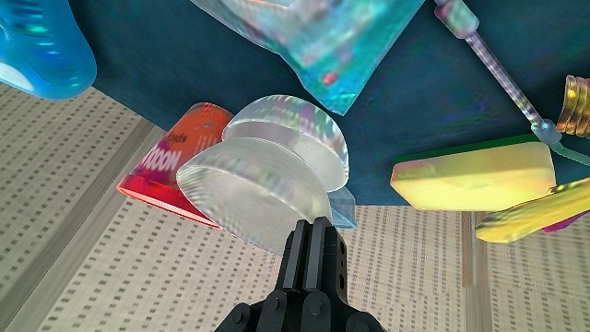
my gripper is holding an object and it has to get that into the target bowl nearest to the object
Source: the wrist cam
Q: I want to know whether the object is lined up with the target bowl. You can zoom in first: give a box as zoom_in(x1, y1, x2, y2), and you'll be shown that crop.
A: zoom_in(160, 30, 400, 270)
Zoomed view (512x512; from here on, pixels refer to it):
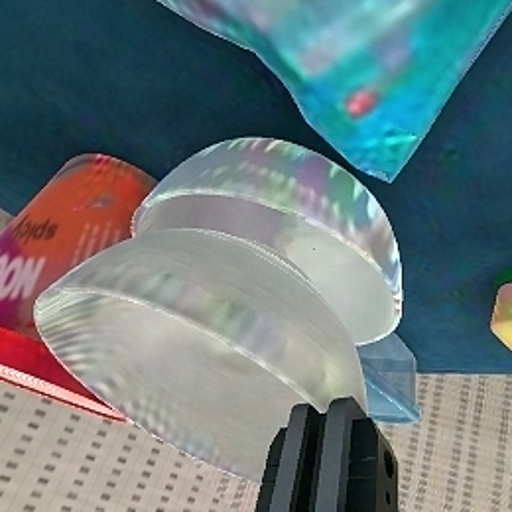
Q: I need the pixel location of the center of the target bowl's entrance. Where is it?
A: (261, 284)
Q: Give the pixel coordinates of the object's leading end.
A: (260, 290)
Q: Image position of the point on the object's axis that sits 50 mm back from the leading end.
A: (197, 393)
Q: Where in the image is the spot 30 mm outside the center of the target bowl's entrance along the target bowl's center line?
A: (237, 347)
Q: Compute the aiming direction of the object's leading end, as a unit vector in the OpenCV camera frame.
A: [0.40, -0.71, 0.58]
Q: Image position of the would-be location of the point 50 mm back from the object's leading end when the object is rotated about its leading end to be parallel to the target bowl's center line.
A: (214, 408)
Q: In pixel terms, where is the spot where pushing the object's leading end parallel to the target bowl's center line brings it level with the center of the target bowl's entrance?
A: (265, 275)
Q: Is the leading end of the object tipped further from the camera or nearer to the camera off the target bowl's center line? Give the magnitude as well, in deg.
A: Further, 11 degrees
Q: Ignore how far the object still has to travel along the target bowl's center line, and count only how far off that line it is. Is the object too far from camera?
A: No
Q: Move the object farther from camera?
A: Yes
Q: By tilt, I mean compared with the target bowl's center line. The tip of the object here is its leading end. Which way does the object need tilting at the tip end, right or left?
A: Left
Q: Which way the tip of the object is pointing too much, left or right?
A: It points too much to the right.
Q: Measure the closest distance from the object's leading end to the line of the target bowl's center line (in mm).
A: 10.9 mm
